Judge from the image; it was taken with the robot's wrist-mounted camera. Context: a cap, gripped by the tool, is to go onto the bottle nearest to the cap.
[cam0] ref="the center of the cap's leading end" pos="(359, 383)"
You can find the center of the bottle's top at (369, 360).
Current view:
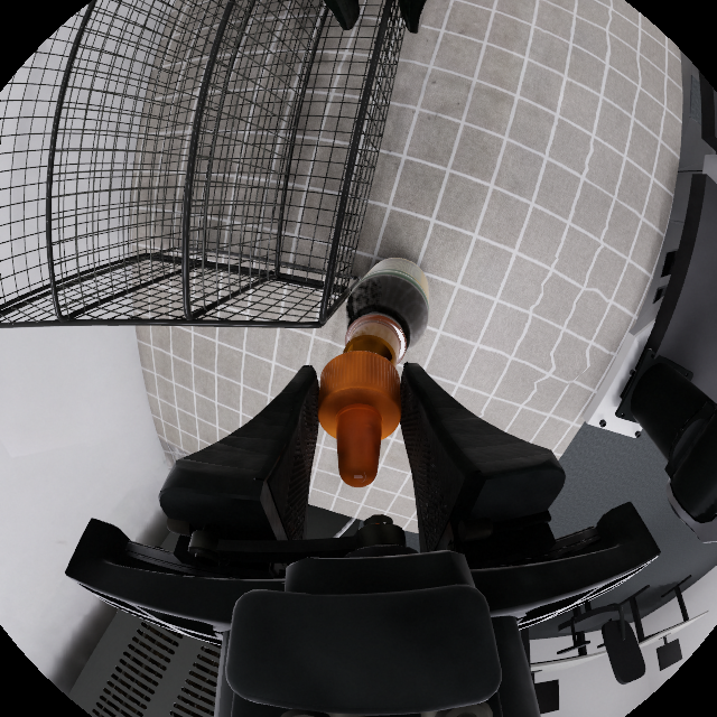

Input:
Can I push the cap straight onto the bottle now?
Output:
Not yet. Swing the cap's tail end 12.2 deg left and 5.4 deg toward the camera, pivoting on its leading end. Then push it straight on.
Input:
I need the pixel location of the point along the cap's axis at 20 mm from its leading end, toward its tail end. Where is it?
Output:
(358, 419)
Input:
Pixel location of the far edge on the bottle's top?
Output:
(360, 382)
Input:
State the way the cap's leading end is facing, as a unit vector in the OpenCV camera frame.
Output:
[0.02, -0.58, 0.82]
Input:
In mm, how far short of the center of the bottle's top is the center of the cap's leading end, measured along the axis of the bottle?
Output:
20.1 mm
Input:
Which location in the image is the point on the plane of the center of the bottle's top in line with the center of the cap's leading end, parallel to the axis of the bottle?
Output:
(368, 360)
